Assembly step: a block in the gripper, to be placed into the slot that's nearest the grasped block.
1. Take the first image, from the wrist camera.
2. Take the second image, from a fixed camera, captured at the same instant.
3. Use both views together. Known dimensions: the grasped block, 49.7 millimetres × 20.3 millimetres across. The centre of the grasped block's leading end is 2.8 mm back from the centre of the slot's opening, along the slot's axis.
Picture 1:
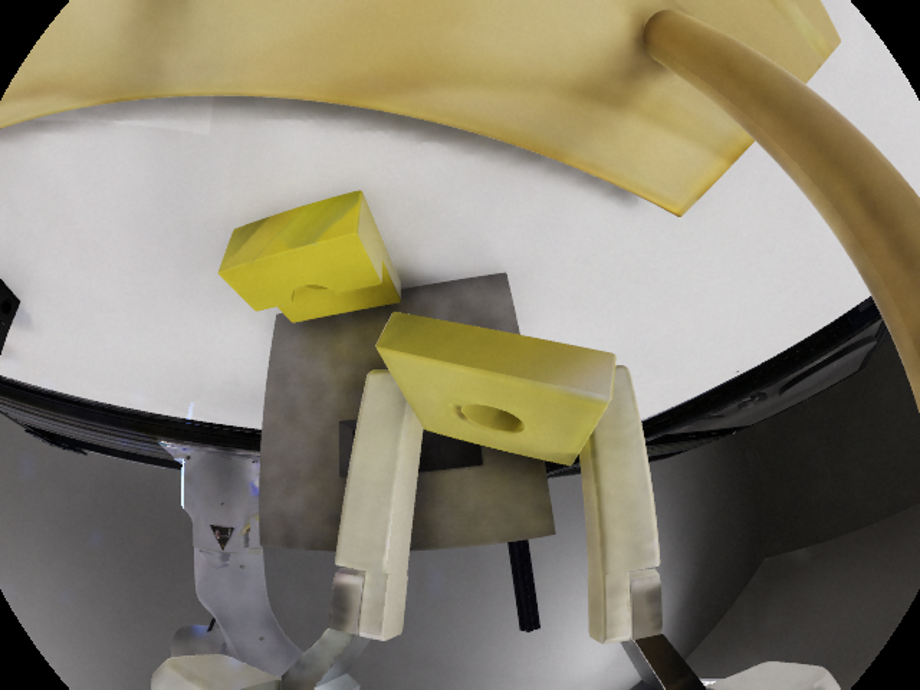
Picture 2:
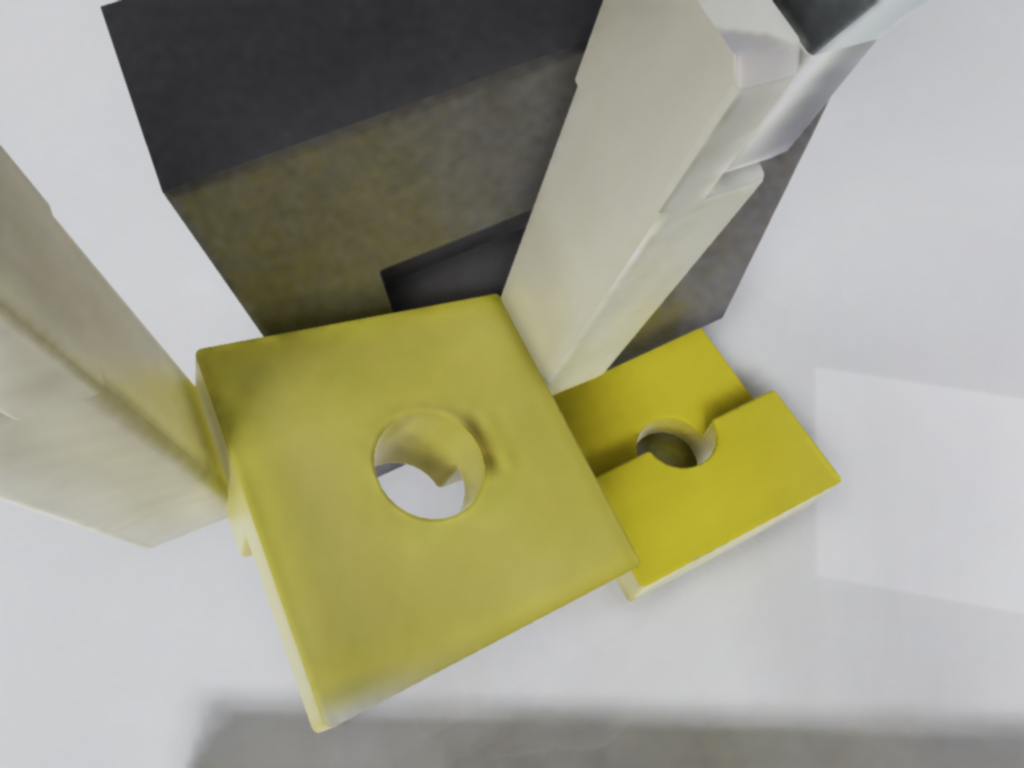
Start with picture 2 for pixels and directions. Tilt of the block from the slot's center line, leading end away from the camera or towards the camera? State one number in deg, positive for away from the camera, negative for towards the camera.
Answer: -7
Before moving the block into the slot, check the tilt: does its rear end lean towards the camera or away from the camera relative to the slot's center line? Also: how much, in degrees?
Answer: 7° away
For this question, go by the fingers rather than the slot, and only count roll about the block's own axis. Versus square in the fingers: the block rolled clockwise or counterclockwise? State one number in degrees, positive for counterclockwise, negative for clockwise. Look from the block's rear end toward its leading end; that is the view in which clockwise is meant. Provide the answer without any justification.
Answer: -16
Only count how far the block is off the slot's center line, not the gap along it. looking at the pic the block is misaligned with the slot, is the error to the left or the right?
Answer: to the left
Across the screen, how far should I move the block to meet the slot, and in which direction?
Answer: 34 mm to the right
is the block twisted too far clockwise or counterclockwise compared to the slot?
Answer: clockwise
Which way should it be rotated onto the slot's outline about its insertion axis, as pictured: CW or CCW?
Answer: CCW
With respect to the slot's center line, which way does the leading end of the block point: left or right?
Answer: right
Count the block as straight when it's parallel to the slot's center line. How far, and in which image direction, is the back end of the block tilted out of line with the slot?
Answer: 2° to the left
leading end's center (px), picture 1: [503, 420]
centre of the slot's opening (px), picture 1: [406, 443]
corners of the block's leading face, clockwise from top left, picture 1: [443, 378], [582, 408], [571, 466], [423, 429]
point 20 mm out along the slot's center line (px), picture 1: [388, 429]
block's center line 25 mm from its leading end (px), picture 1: [502, 386]
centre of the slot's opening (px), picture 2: [527, 253]
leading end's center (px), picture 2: [353, 350]
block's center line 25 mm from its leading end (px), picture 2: [411, 484]
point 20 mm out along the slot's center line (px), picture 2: [583, 341]
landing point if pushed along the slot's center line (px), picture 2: [347, 337]
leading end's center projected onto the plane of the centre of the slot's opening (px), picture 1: [503, 422]
